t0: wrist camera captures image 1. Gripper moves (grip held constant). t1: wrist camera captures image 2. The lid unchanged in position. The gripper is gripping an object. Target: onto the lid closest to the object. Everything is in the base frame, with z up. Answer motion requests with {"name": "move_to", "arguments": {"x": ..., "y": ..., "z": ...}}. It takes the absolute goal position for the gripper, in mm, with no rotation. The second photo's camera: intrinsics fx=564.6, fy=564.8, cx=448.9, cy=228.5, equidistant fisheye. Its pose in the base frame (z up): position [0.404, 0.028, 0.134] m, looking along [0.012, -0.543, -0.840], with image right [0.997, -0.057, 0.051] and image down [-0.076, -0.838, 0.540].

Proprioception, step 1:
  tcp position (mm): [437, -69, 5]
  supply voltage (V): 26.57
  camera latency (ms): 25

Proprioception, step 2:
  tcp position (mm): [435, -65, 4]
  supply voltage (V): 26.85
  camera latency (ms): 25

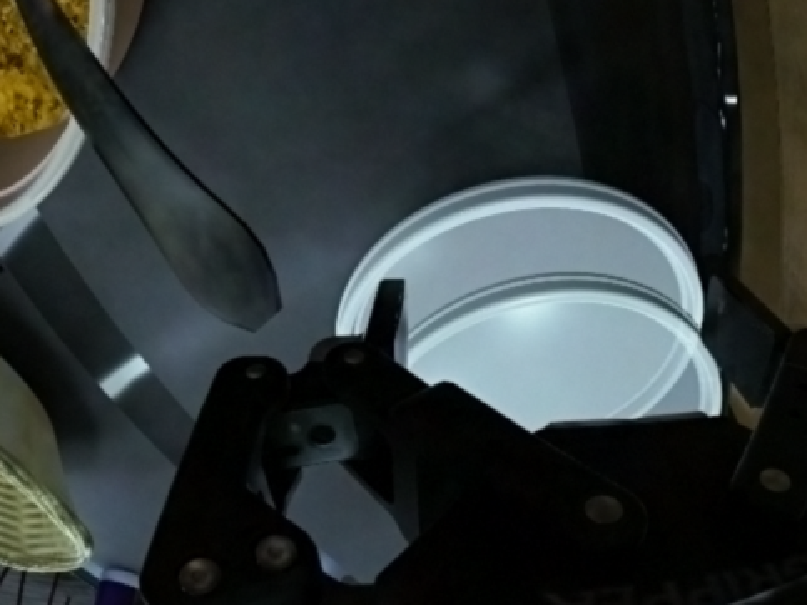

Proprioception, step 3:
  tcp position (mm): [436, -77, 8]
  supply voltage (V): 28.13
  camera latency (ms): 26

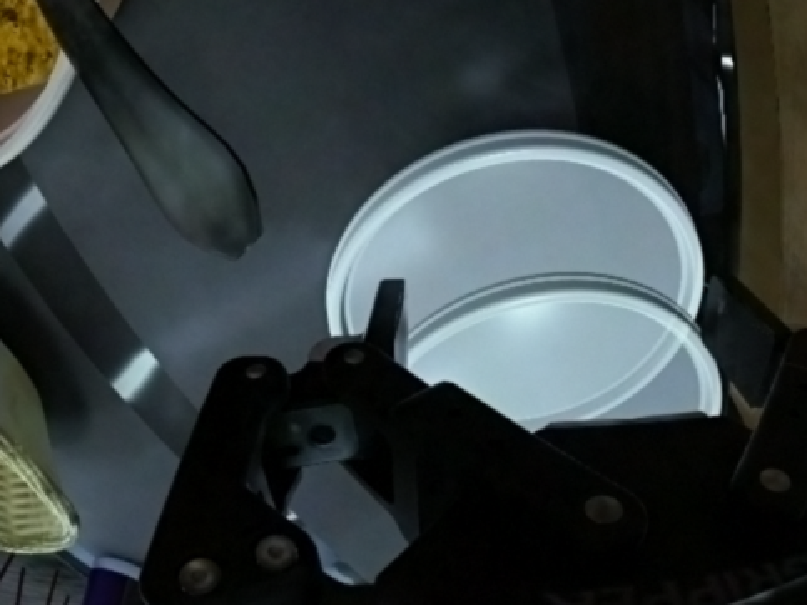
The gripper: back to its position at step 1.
{"name": "move_to", "arguments": {"x": 437, "y": -69, "z": 5}}

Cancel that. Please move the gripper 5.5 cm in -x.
{"name": "move_to", "arguments": {"x": 381, "y": -77, "z": 8}}
